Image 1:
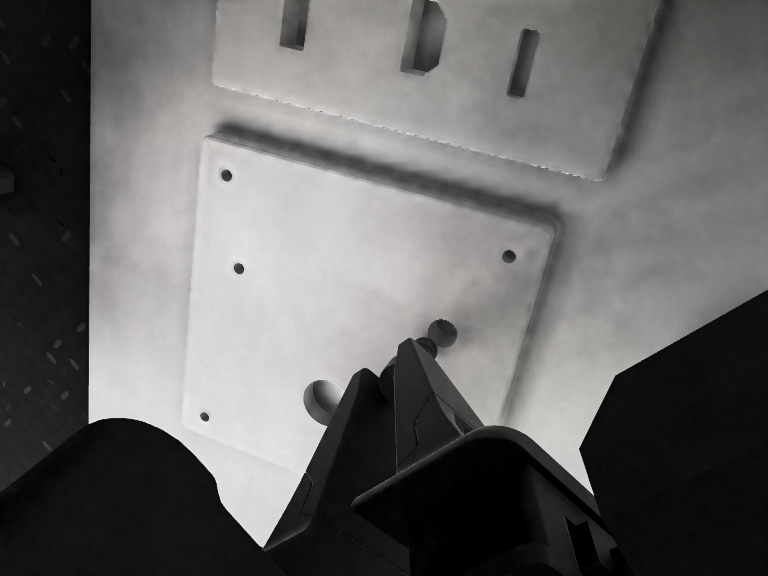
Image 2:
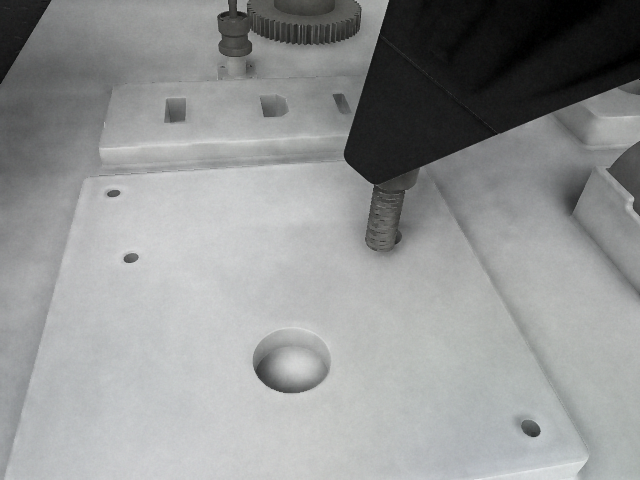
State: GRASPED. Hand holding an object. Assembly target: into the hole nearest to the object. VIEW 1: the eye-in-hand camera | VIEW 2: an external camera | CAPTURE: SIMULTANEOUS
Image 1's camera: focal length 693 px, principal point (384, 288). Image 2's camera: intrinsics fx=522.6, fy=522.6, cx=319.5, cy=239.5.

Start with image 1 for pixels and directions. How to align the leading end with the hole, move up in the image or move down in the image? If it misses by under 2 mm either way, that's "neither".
Up
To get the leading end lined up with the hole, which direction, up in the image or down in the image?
Up
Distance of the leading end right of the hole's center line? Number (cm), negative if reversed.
-0.5
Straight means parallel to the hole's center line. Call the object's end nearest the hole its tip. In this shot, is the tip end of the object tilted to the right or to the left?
It's tilted to the left.
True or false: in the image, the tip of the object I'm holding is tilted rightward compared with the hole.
False
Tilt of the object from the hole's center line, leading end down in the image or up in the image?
Down
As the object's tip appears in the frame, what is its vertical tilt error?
Tip tilted down
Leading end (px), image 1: (424, 349)
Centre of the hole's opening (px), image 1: (442, 333)
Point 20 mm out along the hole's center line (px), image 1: (423, 361)
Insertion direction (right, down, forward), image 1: [0.34, -0.33, 0.88]
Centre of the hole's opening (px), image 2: (386, 234)
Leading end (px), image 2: (379, 243)
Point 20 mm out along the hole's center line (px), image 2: (395, 176)
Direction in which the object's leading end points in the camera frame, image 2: [-0.08, 0.81, 0.58]
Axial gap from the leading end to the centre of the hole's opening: 0.2 cm
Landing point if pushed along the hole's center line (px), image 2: (378, 249)
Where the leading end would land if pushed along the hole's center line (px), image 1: (426, 346)
